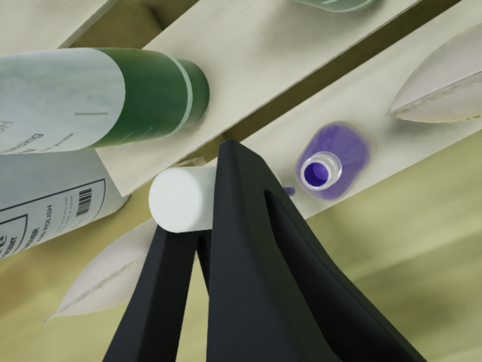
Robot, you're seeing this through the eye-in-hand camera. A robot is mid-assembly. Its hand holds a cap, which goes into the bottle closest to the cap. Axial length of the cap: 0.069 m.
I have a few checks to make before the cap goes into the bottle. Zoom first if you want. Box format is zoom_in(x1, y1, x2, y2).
zoom_in(260, 130, 360, 230)
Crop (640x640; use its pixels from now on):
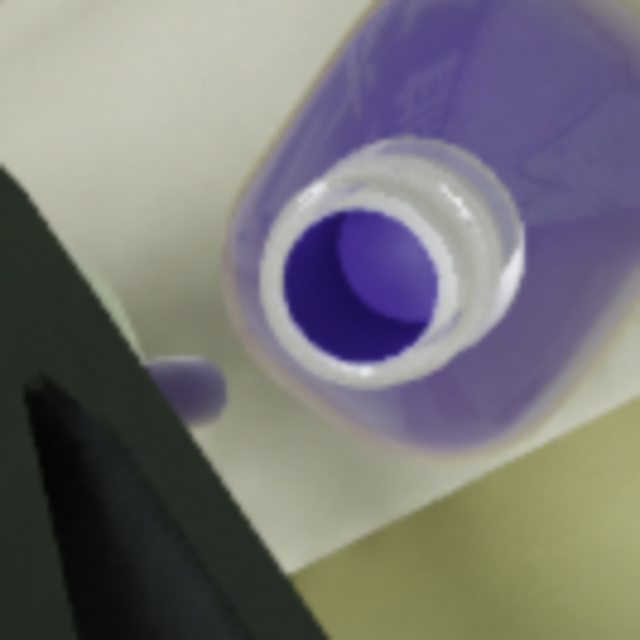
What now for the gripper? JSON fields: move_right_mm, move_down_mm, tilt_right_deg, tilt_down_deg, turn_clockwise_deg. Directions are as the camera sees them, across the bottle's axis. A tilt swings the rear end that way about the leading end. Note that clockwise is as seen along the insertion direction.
{"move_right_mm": 3.9, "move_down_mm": -2.7, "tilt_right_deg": 5, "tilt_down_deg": 10, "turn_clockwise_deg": 0}
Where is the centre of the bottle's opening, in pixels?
[359, 286]
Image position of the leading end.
[202, 392]
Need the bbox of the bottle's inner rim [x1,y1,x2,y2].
[283, 209, 437, 364]
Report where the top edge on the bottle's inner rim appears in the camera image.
[361, 209]
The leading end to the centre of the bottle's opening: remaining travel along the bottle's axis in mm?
18 mm
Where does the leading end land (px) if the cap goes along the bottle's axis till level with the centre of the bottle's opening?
[292, 327]
